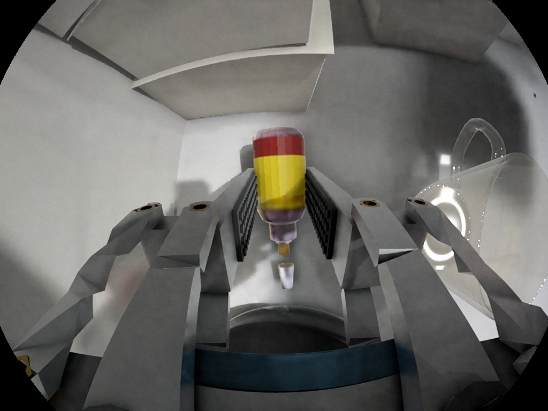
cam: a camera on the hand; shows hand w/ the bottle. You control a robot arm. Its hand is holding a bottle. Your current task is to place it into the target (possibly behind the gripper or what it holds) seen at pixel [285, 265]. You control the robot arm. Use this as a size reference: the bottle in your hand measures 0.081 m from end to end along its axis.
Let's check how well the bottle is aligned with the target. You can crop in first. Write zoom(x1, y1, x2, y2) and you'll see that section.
zoom(220, 190, 320, 290)
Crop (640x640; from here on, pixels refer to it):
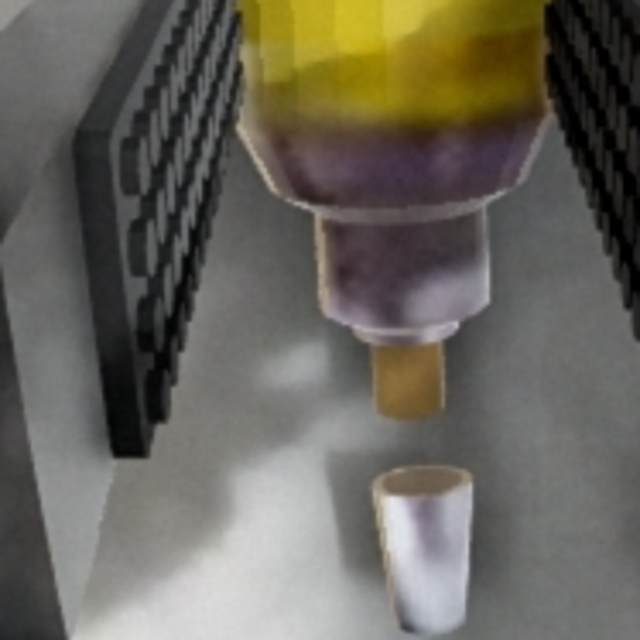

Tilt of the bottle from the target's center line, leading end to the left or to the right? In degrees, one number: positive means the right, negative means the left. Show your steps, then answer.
Leading end at [409, 406]
30 mm back along its center line: [396, 129]
If it were straight, that would be at [393, 125]
The difference has a component of 3.5 px to the right
At about 9.79 px/mm, that's 3.5 / 9.79 = 0.4 mm
Its back end leans asin(0.4 / 30) = 1° that way, so its leading end points to the left
Answer: -1

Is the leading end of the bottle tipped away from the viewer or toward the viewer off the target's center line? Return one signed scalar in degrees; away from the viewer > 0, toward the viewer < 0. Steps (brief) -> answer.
If it were straight, the bottle would be seen about 75° from end-on
It's seen about 68° from end-on
Its back end leans 75 - 68 = 7° toward the viewer, so its leading end points away from the viewer
Answer: +7

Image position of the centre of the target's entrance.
[422, 481]

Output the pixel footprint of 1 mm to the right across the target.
9.5

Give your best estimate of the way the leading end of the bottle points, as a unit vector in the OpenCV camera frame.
[0.05, 0.99, 0.15]

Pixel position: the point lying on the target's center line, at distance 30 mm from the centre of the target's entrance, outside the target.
[406, 201]

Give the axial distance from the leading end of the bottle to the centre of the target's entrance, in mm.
7.6

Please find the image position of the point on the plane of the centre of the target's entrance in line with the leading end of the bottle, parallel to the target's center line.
[413, 474]

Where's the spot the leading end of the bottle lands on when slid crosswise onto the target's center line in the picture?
[418, 412]

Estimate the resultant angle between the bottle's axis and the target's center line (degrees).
7
